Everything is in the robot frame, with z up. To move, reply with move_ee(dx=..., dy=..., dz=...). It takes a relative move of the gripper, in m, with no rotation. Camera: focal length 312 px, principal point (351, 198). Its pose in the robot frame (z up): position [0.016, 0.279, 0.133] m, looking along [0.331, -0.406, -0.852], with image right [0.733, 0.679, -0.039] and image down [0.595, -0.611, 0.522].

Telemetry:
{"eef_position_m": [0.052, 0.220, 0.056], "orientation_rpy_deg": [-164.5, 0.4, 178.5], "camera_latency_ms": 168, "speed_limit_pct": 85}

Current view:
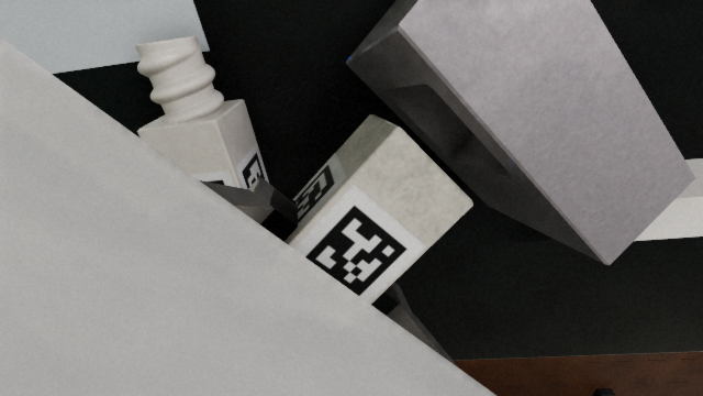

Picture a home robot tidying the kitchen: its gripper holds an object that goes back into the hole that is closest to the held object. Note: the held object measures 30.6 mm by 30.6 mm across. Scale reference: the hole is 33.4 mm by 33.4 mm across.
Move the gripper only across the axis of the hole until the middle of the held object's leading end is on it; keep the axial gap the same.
move_ee(dx=0.000, dy=0.000, dz=0.001)
